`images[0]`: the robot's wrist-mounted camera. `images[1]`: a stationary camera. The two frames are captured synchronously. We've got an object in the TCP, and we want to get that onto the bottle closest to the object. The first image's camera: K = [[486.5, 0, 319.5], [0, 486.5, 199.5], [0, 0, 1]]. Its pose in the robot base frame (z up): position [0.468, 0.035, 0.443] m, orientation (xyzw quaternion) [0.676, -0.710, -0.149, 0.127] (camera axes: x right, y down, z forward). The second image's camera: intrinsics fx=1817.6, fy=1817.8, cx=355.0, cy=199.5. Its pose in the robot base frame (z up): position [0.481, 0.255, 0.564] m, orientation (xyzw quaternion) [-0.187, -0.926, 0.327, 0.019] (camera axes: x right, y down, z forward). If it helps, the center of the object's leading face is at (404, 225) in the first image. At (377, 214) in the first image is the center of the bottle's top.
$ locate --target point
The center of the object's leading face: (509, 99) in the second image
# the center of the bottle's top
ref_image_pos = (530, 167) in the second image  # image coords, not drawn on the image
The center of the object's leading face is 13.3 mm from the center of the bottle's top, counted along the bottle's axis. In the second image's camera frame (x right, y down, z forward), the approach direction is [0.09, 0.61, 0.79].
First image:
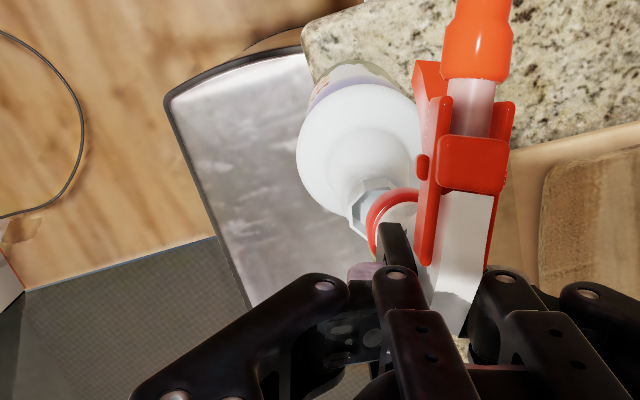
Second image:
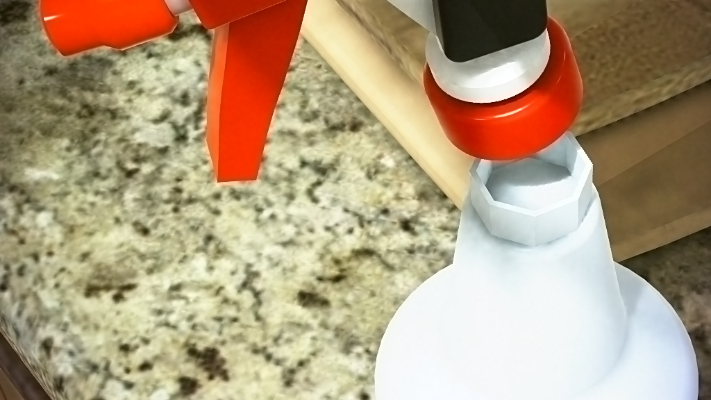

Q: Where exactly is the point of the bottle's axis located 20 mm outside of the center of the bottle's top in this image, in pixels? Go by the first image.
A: (382, 234)
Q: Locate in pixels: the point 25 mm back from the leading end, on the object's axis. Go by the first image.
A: (414, 241)
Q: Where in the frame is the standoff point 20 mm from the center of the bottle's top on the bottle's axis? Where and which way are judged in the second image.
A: (529, 109)
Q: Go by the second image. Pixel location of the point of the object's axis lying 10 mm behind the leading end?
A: (499, 72)
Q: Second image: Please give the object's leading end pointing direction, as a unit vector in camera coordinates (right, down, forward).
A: [0.29, 0.53, 0.80]
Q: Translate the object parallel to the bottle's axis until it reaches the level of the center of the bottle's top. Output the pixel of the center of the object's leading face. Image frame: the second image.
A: (510, 137)
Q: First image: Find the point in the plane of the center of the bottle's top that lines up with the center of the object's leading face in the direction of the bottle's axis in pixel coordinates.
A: (400, 212)
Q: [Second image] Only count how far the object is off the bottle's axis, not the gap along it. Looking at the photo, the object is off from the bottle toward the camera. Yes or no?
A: No
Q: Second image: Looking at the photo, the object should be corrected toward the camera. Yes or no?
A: Yes
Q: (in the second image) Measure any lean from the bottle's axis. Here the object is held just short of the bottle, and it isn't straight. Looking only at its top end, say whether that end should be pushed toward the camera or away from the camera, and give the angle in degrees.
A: Away from the camera, 4°
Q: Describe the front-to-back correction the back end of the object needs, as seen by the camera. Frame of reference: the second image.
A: Leaning away from the camera
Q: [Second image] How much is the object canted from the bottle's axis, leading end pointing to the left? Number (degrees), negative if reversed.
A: -12
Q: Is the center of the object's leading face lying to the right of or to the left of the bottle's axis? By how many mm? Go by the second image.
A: 4.3 mm left
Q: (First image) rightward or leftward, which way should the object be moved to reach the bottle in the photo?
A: leftward
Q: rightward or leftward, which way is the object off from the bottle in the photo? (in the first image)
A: rightward
